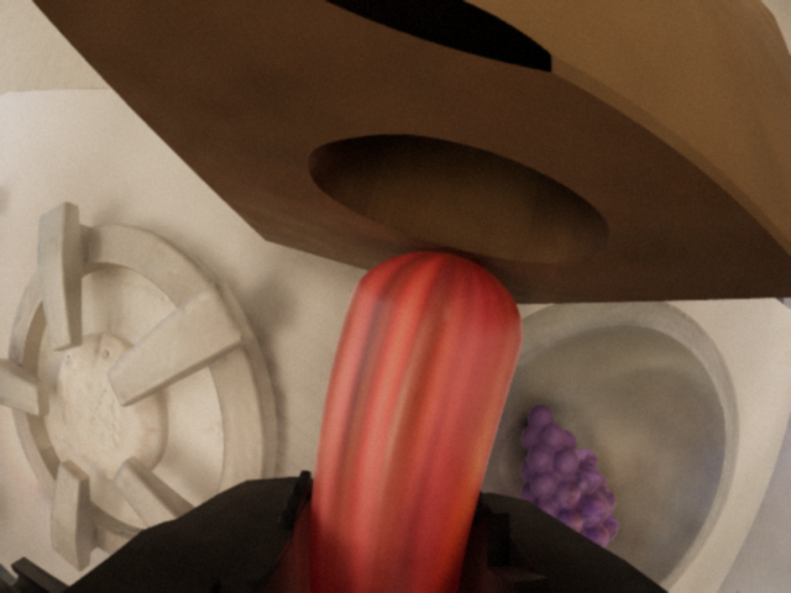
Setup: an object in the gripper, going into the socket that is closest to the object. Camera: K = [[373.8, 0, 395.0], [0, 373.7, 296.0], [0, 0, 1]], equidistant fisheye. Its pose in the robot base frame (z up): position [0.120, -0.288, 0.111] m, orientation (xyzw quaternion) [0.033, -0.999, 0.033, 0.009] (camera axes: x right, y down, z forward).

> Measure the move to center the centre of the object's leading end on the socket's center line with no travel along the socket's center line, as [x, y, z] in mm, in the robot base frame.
[-0.1, 0.0, 18.5]

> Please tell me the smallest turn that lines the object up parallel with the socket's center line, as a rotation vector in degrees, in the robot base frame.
[1, 0, -13]

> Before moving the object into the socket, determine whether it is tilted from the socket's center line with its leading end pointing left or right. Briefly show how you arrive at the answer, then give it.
Leading end at (431,253)
50 mm back along its center line: (411,553)
If it were straight, that would be at (345,547)
The difference has a component of 65.6 px right
At about 5.96 px/mm, that's 65.6 / 5.96 = 11.0 mm
Its tail end leans asin(11.0 / 50) = 13° that way, so its leading end points left
=> Left

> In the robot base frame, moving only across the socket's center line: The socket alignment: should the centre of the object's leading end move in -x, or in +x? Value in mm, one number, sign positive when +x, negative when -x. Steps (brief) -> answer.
Move right ≈ 1.5 mm, along [-0.98, 0.21, 0.08]
Move away from the camera ≈ -18.5 mm, along [-0.07, 0.02, -1.00]
x: 1.5 × -0.98 + -18.5 × -0.07 = -0.2 mm
=> -0.2

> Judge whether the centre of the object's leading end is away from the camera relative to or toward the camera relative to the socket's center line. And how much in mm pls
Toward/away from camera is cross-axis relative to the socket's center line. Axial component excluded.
18.5 mm away

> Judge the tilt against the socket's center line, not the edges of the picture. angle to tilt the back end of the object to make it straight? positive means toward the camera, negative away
+2°

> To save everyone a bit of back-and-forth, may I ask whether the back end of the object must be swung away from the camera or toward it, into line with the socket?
Toward

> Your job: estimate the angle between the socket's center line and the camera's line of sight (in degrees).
71

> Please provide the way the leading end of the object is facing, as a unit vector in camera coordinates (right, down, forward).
[0.05, -1.00, 0.05]

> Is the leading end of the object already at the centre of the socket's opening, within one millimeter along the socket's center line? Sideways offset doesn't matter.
Yes

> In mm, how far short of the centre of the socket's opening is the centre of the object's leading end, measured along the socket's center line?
0.8 mm

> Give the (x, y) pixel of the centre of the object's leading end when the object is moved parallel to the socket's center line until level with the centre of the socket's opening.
(432,248)
